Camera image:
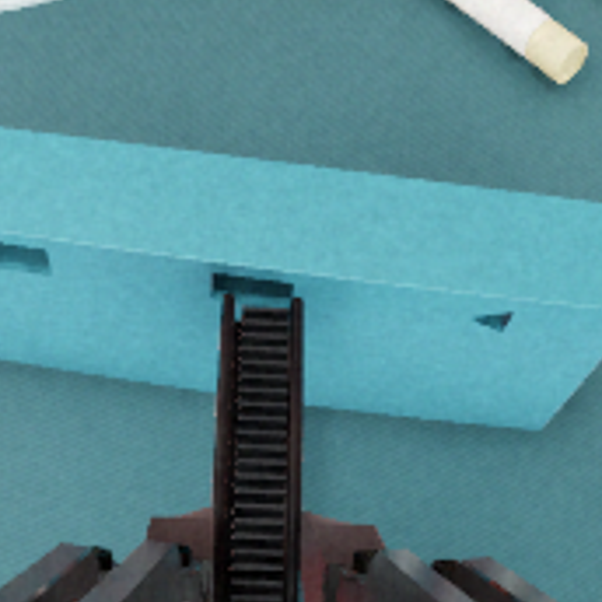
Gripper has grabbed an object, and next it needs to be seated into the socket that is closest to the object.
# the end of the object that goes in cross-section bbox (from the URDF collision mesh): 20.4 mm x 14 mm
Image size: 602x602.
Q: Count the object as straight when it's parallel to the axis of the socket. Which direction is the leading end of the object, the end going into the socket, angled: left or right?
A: left
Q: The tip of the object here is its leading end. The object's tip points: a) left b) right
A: a
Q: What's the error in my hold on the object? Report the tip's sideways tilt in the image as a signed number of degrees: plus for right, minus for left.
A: -6°
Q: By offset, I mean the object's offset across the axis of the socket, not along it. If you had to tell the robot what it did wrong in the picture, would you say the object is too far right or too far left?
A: I'd say it's too far right.
